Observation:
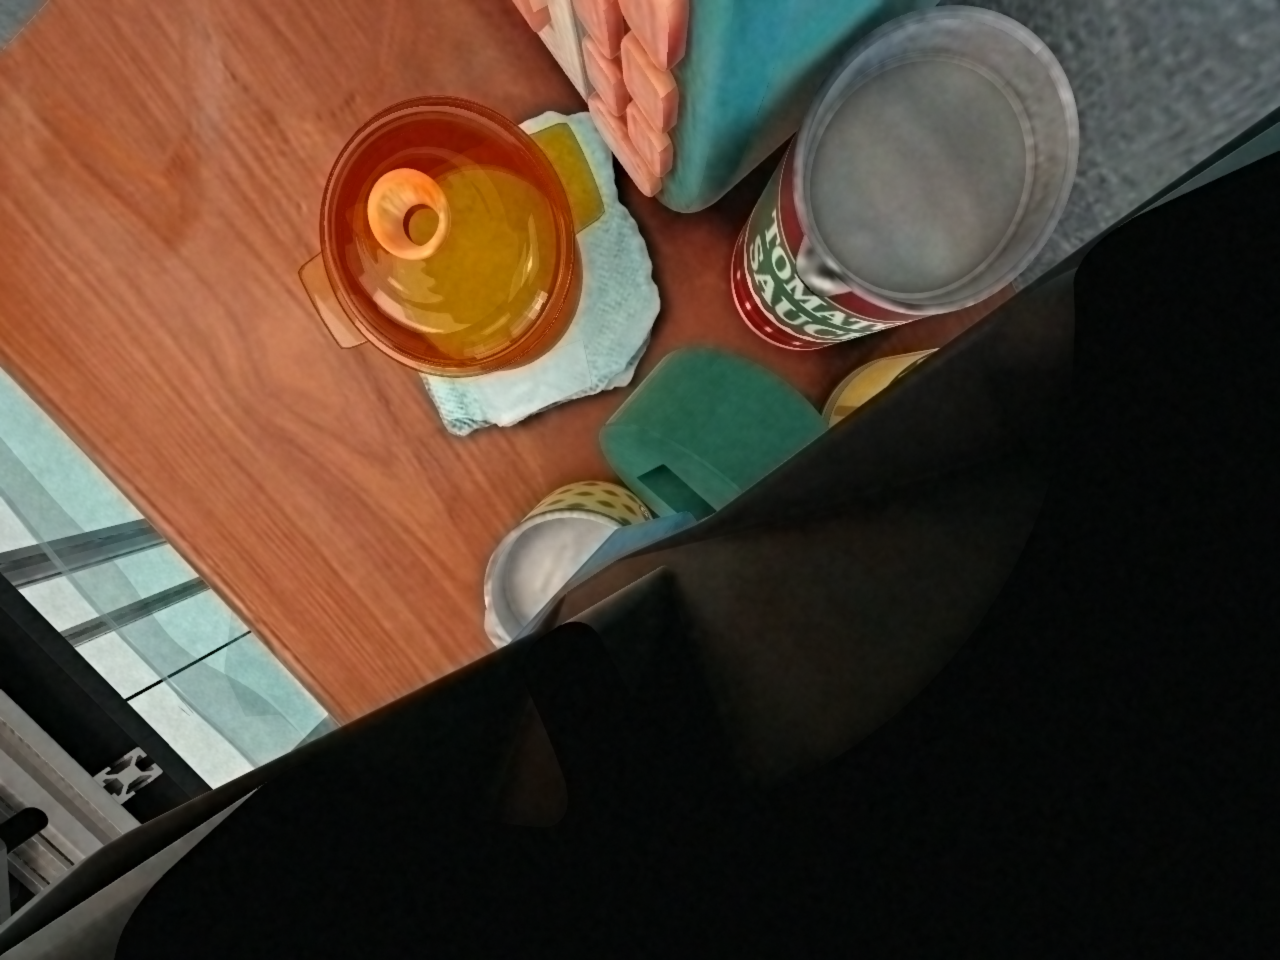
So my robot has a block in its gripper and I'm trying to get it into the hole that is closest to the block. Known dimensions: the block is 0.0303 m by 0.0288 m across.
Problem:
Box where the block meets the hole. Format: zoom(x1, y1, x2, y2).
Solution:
zoom(520, 280, 950, 710)
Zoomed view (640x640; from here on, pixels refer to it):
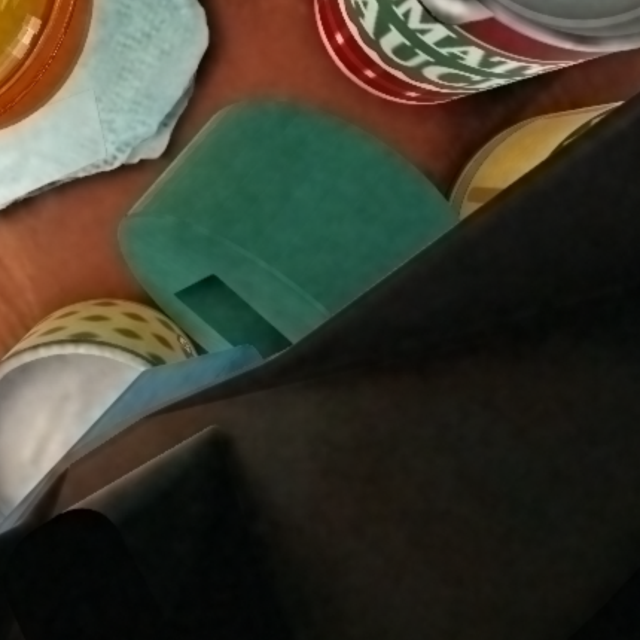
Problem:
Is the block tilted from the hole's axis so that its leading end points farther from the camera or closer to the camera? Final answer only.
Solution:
Farther
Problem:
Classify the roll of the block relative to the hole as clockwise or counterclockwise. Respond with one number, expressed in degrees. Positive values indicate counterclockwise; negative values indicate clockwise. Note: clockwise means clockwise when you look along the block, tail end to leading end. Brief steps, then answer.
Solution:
Across its leading end, its midline runs from x=193, y=353 to x=289, y=483
Matched to the hole, that would run from x=184, y=356 to x=299, y=482
So it's rolled about 10° clockwise
So: -10
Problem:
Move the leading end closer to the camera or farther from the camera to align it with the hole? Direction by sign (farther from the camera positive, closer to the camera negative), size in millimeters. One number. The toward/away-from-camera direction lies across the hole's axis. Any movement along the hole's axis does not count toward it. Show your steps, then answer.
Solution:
Leading end at x=242, y=420, hole at x=243, y=331
Gap along the axis ≈ 19.9 mm
Pushed straight in, it lands at x=305, y=332
Its miss has a component of 34.4 px closer to the camera
Scale that way ≈ 1.61 px/mm
Offset = 34.4 / 1.61 = 21.4 mm
So: 21.4
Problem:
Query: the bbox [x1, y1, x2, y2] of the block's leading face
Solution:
[146, 338, 355, 483]
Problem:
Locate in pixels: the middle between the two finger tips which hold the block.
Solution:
x=133, y=485
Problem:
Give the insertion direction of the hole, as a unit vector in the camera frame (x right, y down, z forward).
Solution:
[0.60, -0.75, 0.28]
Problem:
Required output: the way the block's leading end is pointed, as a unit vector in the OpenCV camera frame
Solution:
[0.57, -0.57, 0.60]
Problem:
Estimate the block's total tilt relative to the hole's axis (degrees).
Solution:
21
